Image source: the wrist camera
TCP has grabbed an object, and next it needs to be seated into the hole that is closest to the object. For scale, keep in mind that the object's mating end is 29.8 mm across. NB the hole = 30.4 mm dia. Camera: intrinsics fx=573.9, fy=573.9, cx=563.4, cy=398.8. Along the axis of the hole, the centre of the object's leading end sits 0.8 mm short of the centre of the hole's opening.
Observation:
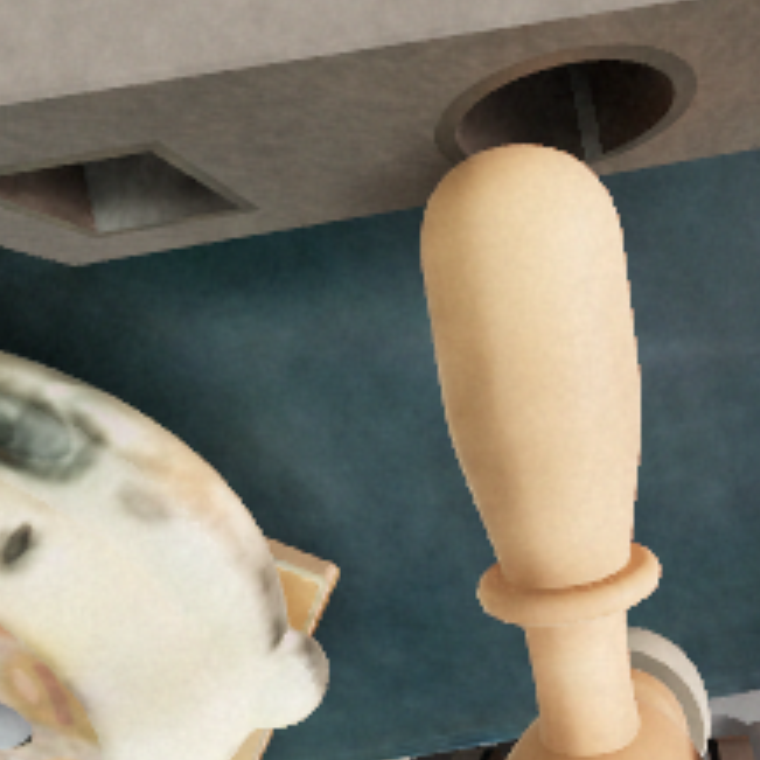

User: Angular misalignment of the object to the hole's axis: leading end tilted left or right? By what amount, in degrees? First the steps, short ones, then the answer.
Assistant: Leading end at (509, 156)
50 mm back along its center line: (555, 485)
If it were straight, that would be at (572, 483)
The difference has a component of 17.1 px left
At about 6.53 px/mm, that's 17.1 / 6.53 = 2.6 mm
Its back end leans asin(2.6 / 50) = 3° that way, so its leading end points right
So: Right, 3°

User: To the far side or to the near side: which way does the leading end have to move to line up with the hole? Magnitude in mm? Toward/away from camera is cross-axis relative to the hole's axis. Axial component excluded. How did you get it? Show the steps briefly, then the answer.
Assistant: Leading end at (509, 156), hole at (565, 123)
Gap along the axis ≈ 0.8 mm
Pushed straight in, it lands at (508, 151)
Its miss has a component of 15.2 px to the far side
Scale that way ≈ 2.9 px/mm
Offset = 15.2 / 2.9 = 5.2 mm
So: Near side, 5.2 mm

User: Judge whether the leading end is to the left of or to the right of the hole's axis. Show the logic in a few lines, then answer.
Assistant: Leading end at (509, 156), hole at (565, 123)
Gap along the axis ≈ 0.8 mm
Pushed straight in, it lands at (508, 151)
Its miss has a component of 61.0 px left
Scale that way ≈ 6.93 px/mm
Offset = 61.0 / 6.93 = 8.8 mm
So: Left

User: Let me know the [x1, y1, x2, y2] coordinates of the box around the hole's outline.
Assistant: [455, 59, 674, 168]

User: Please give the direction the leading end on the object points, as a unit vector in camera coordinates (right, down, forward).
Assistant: [-0.14, -0.99, -0.04]

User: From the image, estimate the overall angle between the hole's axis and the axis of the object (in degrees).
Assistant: 3°
